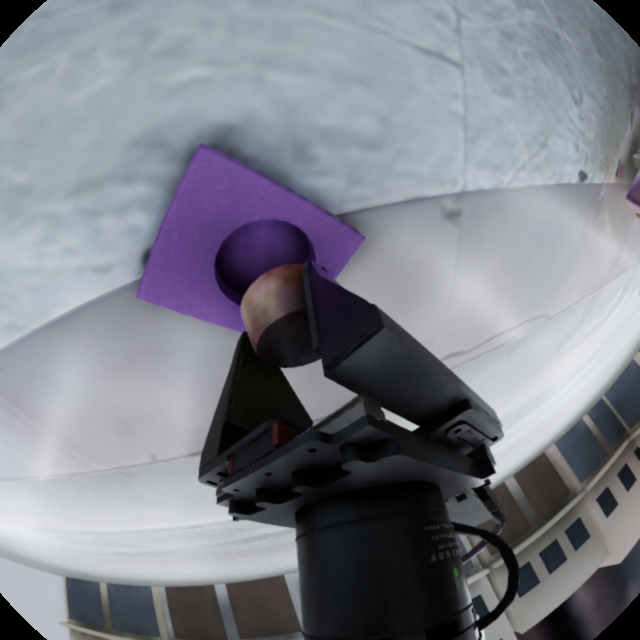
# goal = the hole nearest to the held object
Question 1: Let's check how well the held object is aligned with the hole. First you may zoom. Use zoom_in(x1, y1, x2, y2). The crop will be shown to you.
zoom_in(150, 160, 360, 370)
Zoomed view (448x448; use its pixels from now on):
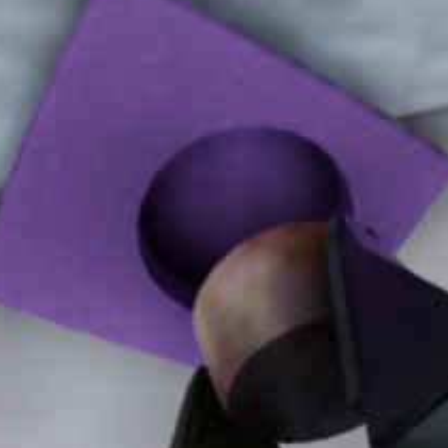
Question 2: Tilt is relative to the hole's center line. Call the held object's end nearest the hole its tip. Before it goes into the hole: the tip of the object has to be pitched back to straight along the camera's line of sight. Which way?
Away from the lens
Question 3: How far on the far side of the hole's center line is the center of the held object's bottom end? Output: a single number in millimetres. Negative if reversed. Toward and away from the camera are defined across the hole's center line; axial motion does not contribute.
19.6
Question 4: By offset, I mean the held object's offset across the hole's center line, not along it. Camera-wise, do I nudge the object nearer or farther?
nearer
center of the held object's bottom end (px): (294, 299)
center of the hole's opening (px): (247, 230)
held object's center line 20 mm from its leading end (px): (314, 354)
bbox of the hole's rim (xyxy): [136, 124, 354, 320]
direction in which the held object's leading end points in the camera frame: [-0.32, -0.72, 0.61]
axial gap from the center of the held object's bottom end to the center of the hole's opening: 9.6 mm
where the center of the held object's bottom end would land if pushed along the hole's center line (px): (287, 280)
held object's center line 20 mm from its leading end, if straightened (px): (311, 345)
